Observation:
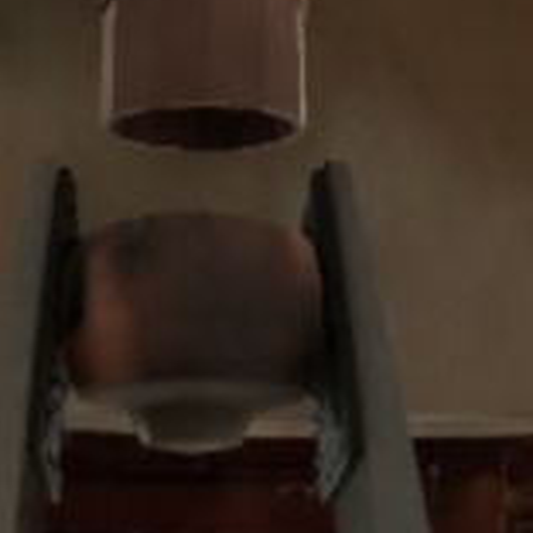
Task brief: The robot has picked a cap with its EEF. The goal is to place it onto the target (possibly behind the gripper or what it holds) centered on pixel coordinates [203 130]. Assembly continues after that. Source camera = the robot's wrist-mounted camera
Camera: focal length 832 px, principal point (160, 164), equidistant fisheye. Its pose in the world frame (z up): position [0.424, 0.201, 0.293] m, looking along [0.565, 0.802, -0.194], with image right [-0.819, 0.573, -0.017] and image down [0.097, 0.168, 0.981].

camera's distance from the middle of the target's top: 14.0 cm
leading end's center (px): (193, 256)
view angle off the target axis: 76°
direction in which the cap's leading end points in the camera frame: [0.02, -0.90, 0.43]
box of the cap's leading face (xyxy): [73, 211, 312, 291]
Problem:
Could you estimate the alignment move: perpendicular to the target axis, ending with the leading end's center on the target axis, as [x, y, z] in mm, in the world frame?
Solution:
[-0.3, 2.5, 0.0]
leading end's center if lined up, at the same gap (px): (202, 257)
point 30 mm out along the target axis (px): (202, 310)
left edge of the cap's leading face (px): (73, 255)
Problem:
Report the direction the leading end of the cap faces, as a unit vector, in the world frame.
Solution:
[0.14, 0.20, -0.97]
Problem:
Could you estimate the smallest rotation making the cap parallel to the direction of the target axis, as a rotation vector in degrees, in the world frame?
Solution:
[-12, 8, 0]
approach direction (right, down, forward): [0.02, -0.98, 0.19]
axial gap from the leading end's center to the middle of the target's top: 21 mm
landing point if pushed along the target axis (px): (194, 127)
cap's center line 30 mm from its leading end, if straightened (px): (190, 441)
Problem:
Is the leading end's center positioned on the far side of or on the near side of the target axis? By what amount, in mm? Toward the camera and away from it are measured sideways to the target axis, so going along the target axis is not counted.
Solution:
Can't tell exactly from this view: probably between 8 mm to the near side and 2 mm to the far side. I'd look again from closer, or from another side.
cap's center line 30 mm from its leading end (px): (191, 442)
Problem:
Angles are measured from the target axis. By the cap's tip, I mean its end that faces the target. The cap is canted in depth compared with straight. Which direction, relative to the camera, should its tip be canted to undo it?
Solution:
Toward the camera
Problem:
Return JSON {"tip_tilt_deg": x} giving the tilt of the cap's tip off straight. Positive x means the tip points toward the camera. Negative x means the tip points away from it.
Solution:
{"tip_tilt_deg": -14}
